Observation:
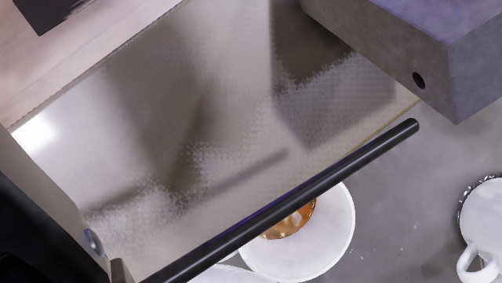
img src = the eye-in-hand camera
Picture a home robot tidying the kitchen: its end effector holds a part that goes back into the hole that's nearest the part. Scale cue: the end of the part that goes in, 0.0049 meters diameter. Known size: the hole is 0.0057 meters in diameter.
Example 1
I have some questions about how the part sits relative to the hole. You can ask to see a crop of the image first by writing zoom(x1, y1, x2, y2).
zoom(300, 10, 500, 210)
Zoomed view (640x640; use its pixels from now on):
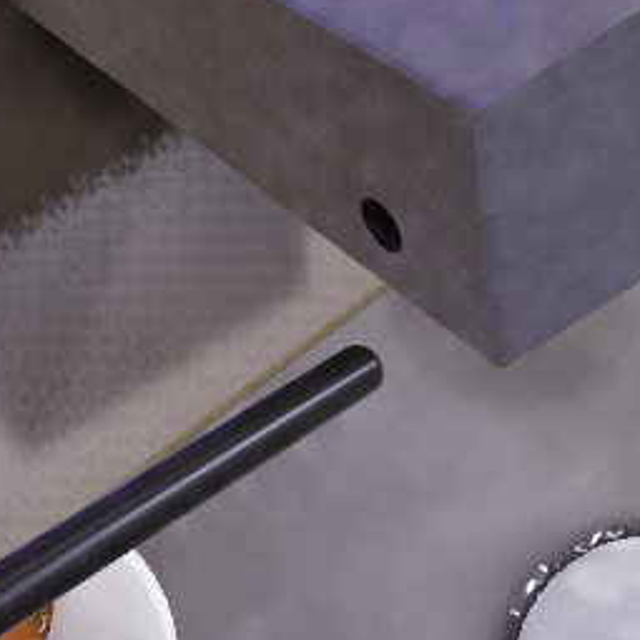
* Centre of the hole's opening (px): (381, 225)
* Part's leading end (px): (369, 363)
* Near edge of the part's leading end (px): (383, 356)
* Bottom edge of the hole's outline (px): (399, 252)
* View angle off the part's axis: 54°
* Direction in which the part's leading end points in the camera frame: [0.82, -0.46, 0.32]
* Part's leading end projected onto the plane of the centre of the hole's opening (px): (446, 316)
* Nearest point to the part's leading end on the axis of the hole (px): (305, 272)
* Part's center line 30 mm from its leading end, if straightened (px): (81, 543)

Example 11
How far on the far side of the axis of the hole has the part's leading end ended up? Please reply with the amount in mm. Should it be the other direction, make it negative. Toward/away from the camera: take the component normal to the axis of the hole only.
-1

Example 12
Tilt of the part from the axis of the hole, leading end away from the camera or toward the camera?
Away

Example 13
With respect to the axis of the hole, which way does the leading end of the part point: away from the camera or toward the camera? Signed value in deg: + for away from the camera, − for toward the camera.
+15

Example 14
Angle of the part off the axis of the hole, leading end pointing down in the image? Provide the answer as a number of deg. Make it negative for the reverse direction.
0
